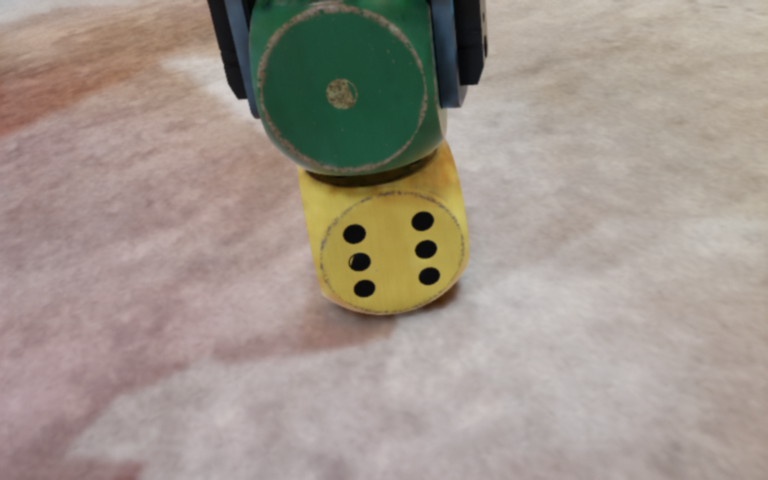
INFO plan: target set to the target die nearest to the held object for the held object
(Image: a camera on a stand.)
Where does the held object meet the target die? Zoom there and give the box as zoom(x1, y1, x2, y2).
zoom(120, 0, 420, 300)
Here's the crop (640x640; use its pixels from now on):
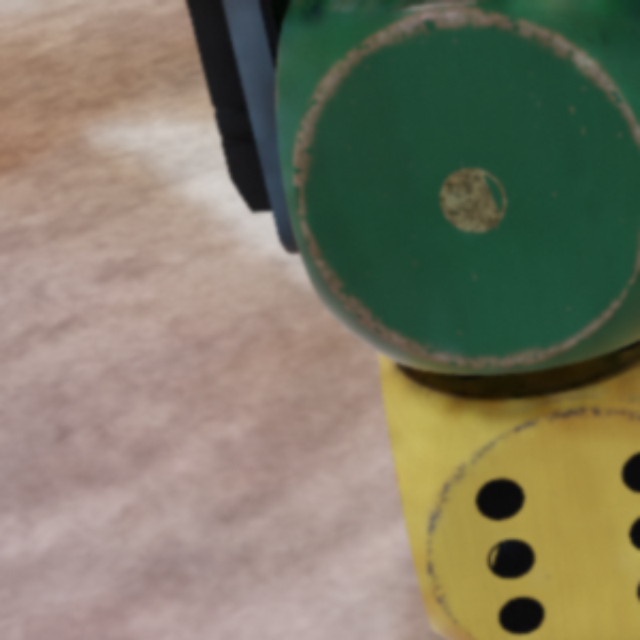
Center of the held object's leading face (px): (528, 310)
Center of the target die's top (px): (537, 321)
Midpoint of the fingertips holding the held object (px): (511, 193)
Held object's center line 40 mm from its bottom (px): (486, 30)
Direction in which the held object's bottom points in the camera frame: [0.13, 0.87, 0.48]
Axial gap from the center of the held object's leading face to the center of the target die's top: 5 mm
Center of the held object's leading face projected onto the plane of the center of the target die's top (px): (533, 339)

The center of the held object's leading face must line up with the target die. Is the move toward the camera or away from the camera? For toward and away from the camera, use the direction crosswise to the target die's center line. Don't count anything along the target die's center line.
Away

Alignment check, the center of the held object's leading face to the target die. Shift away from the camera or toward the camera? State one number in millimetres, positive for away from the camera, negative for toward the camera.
6

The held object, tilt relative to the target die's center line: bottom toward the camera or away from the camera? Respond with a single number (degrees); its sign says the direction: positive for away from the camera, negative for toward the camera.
-5

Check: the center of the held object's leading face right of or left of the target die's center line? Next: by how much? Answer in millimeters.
Left, 1 mm

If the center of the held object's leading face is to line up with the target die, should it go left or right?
Right
